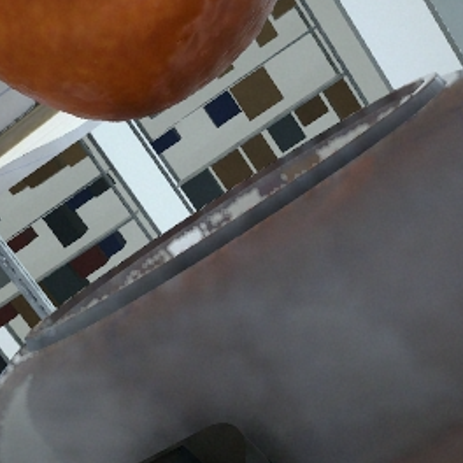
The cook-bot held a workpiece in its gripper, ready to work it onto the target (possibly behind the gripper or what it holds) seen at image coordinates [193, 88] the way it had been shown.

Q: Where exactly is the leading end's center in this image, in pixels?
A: (225, 202)
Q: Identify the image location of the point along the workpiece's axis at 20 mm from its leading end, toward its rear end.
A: (273, 277)
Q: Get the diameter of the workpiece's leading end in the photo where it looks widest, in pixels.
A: 493
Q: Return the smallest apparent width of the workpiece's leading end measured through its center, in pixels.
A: 28
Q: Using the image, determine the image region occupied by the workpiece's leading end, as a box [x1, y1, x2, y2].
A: [22, 70, 437, 338]
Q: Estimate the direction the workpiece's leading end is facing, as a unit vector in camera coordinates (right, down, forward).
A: [-0.54, -0.84, -0.09]
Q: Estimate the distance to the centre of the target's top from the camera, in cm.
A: 15.1 cm
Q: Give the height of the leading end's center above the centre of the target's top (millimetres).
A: 25
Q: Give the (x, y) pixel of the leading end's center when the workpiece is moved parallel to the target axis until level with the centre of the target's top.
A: (162, 110)
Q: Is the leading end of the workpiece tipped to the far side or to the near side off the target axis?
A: Far side
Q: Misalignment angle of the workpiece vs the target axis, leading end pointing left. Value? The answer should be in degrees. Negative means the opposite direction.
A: -1
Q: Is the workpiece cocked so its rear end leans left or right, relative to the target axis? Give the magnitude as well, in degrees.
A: 1° left
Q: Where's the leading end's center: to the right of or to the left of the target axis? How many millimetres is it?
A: 8 mm left
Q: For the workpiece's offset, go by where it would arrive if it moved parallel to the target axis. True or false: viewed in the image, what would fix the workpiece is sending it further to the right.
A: True
